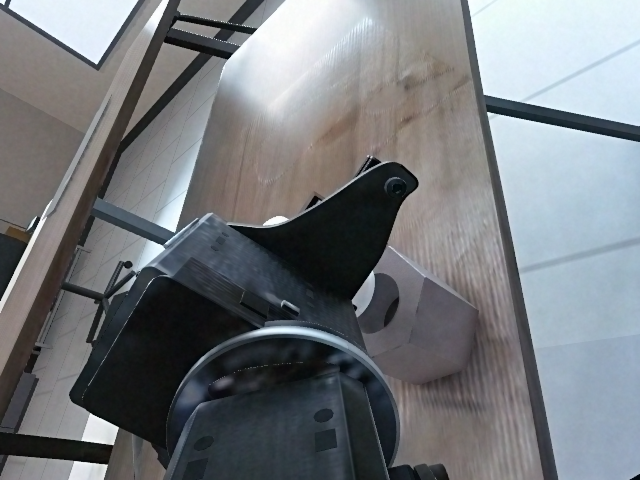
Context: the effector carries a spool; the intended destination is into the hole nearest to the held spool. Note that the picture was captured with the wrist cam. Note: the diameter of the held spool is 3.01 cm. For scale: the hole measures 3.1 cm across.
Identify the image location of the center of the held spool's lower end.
[349, 290]
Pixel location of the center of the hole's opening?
[373, 302]
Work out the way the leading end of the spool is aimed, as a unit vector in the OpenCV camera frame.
[0.71, 0.39, 0.59]
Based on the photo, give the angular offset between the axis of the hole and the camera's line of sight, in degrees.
43
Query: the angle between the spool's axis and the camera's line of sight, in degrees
47
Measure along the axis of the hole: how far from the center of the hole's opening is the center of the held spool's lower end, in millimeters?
19.9 mm
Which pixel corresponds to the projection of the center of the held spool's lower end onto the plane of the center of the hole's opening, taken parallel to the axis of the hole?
[376, 303]
